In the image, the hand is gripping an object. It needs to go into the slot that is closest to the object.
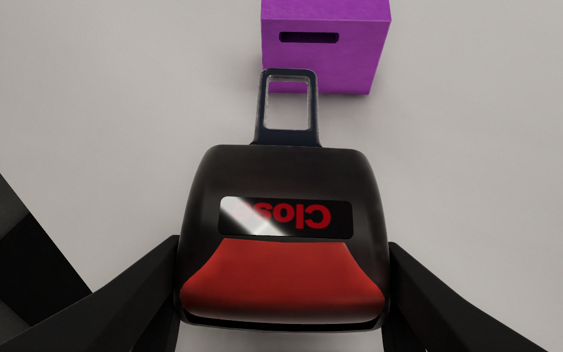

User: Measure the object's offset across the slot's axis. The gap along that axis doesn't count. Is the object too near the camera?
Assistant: Yes

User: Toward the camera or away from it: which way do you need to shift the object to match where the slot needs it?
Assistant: Away

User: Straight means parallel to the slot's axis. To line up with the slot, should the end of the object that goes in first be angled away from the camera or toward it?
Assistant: toward

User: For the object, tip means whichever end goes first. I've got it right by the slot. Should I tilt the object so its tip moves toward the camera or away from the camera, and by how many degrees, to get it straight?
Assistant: Tip toward the camera, 9°

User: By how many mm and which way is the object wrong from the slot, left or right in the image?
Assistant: 7.4 mm left

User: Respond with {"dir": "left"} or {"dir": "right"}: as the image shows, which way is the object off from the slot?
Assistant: {"dir": "left"}
